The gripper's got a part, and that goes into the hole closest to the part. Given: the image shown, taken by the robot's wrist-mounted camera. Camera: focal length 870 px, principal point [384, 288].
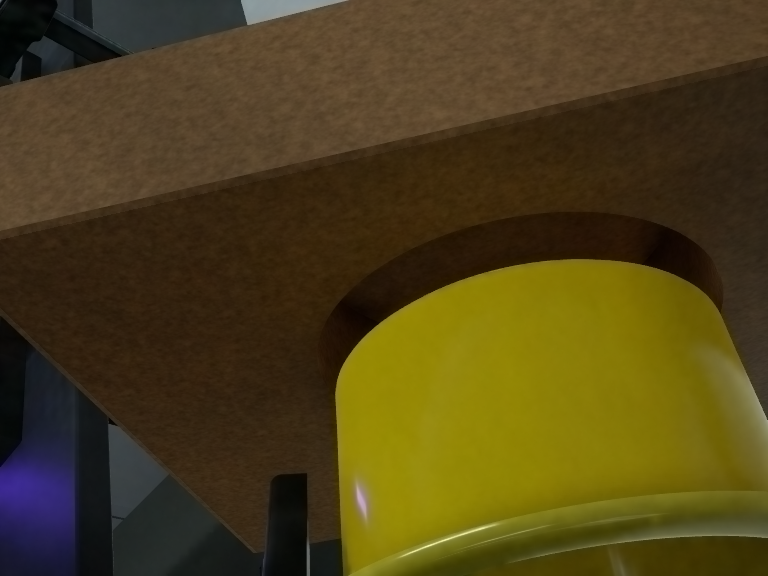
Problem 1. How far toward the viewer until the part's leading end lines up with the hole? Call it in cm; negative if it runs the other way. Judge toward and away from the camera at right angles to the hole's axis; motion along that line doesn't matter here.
-0.36
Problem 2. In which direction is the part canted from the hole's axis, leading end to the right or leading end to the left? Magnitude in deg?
0°
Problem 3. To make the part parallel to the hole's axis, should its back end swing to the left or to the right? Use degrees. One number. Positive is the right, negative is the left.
0
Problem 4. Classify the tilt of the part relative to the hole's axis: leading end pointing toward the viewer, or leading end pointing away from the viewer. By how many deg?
1° toward
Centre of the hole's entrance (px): [518, 344]
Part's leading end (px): [524, 366]
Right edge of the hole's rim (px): [722, 301]
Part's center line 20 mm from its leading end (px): [547, 467]
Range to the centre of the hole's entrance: 17.0 cm
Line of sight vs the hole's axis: 59°
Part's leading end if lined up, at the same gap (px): [525, 376]
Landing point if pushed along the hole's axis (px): [517, 334]
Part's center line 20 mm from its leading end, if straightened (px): [546, 467]
